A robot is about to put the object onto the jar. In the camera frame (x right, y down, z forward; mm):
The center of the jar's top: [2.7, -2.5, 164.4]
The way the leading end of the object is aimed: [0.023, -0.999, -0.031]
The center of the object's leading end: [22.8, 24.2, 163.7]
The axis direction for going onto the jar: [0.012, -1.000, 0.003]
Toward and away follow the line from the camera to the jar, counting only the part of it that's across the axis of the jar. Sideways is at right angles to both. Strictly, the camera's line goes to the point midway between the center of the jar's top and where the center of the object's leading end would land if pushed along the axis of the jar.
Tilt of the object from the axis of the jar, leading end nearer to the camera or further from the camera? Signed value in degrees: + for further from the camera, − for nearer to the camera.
-1.9
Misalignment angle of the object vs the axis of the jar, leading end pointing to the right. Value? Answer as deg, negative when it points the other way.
0.8
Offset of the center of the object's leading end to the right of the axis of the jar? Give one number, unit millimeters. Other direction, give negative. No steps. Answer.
20.4
